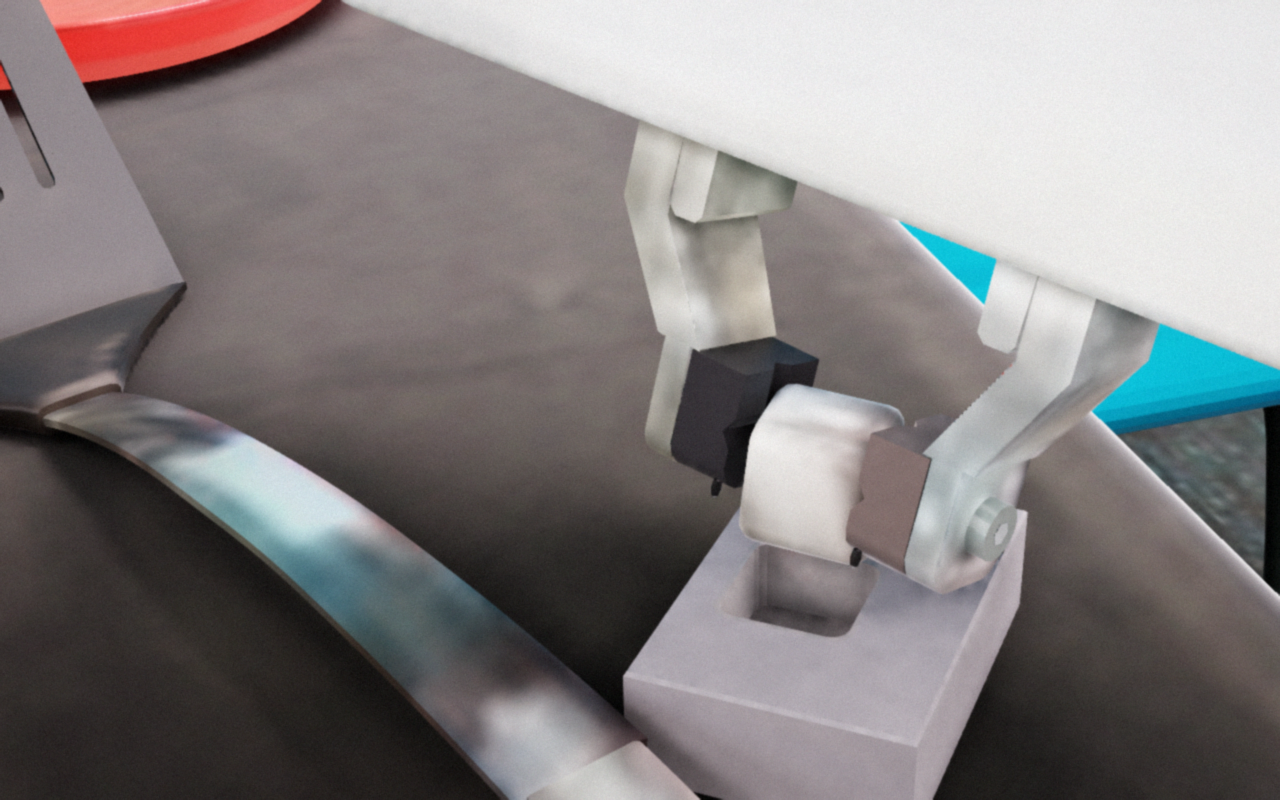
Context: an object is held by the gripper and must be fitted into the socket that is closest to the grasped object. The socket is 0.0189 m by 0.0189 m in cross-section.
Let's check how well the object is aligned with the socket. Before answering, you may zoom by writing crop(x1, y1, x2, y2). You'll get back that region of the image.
crop(590, 280, 1000, 690)
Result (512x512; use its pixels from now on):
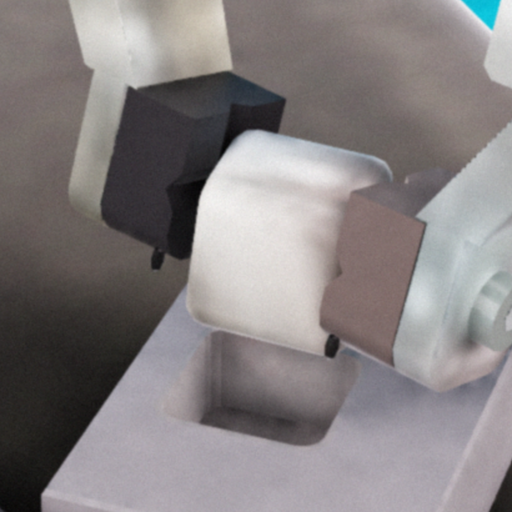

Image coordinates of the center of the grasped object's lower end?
(278, 313)

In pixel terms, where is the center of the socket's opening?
(262, 385)

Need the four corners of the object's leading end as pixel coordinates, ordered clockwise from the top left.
(221, 260), (373, 297), (339, 369), (180, 328)

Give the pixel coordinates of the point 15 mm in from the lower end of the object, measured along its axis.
(296, 193)

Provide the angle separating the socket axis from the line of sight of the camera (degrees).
55 degrees

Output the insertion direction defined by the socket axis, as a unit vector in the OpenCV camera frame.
[0.02, 0.87, 0.50]

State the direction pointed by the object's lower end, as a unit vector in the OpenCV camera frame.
[-0.09, 0.88, 0.46]

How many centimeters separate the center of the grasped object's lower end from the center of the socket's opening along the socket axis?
1.1 cm

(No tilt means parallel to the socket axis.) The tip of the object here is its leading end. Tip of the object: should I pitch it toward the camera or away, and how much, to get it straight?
Away, 3°

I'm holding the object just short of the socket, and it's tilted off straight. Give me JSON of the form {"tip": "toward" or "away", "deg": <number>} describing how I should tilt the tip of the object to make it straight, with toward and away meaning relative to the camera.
{"tip": "away", "deg": 3}

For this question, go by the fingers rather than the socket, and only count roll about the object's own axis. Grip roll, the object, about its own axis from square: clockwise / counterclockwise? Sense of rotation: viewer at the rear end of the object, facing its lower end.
counterclockwise

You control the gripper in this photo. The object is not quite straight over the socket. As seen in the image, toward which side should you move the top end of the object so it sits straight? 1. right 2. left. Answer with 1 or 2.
2

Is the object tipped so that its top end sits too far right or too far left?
right

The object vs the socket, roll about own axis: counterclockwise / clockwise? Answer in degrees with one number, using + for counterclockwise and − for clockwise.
+4

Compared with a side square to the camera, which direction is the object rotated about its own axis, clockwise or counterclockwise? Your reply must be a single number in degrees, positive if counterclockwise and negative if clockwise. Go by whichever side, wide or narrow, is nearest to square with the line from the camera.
-10

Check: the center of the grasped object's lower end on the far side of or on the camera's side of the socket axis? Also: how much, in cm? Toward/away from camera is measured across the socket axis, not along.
camera's side, 0.1 cm

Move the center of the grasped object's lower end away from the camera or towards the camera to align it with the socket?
away

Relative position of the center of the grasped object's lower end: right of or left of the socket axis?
right

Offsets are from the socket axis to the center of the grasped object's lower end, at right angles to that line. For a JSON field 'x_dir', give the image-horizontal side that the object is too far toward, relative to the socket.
right
